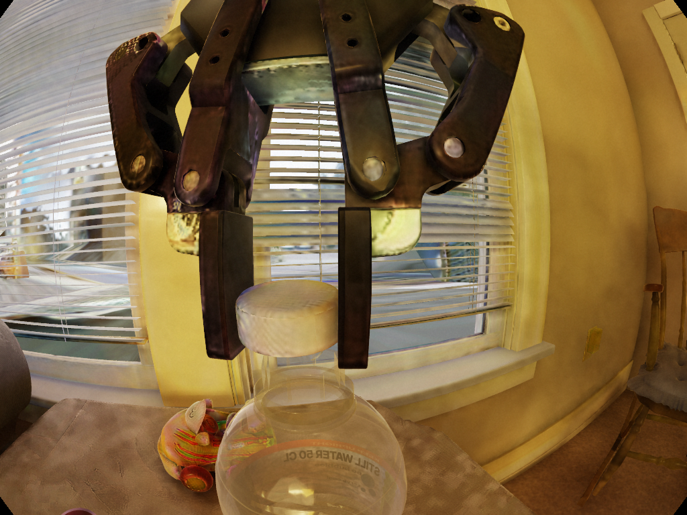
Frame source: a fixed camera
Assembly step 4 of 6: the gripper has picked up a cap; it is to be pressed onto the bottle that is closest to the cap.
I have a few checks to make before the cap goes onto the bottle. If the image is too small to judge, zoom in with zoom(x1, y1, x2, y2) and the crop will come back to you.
zoom(230, 260, 420, 450)
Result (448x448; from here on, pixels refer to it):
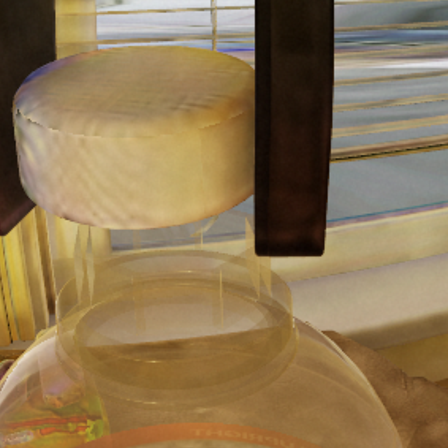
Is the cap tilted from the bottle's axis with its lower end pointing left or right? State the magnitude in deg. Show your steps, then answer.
Lower end at (144, 165)
10 mm back along its center line: (138, 84)
If it were straight, that would be at (141, 81)
The difference has a component of 2.5 px left
At about 8.84 px/mm, that's 2.5 / 8.84 = 0.3 mm
Its back end leans asin(0.3 / 10) = 2° that way, so its lower end points right
So: 2 degrees right
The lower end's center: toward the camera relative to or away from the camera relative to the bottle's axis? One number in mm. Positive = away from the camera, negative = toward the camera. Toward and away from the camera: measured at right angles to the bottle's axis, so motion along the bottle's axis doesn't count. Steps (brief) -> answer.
Lower end at (144, 165), bottle at (170, 234)
Gap along the axis ≈ 8.3 mm
Pushed straight on, it lands at (148, 230)
Its miss has a component of 4.7 px away from the camera
Scale that way ≈ 3.24 px/mm
Offset = 4.7 / 3.24 = 1.5 mm
So: 1.5
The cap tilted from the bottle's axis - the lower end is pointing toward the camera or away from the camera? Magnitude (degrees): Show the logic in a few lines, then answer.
If it were straight, the cap would be seen about 73° from end-on
It's seen about 64° from end-on
Its back end leans 73 - 64 = 9° toward the camera, so its lower end points away from the camera
So: 9 degrees away
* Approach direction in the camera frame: [0.01, 1.00, 0.05]
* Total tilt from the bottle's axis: 9 degrees
